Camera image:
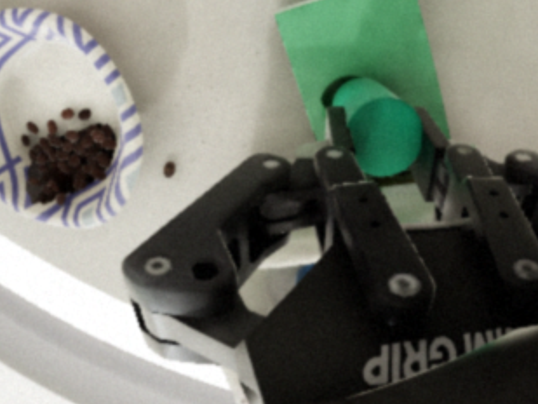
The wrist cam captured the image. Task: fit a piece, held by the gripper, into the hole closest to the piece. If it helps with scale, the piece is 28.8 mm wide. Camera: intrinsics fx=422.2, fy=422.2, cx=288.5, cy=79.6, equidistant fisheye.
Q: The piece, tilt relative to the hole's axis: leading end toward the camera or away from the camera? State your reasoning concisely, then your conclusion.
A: Leading end at (361, 106)
50 mm back along its center line: (380, 131)
If it were straight, that would be at (375, 146)
The difference has a component of 12.3 px toward the camera
At about 2.44 px/mm, that's 12.3 / 2.44 = 5.0 mm
Its rear end leans asin(5.0 / 50) = 6° that way, so its leading end points away from the camera
Answer: Away
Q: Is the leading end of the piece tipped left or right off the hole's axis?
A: Left
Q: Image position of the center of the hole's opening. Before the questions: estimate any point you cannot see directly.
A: (350, 104)
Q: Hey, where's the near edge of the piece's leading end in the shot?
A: (352, 79)
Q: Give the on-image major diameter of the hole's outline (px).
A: 60
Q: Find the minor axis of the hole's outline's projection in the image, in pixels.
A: 57
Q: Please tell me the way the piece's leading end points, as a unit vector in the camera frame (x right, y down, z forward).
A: [0.03, -0.12, 0.99]
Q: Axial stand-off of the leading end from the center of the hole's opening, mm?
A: Hard to tell from this far: probably 0 to 7 mm. A closer look would help.
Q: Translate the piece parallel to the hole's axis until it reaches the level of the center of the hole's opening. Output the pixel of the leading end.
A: (360, 104)
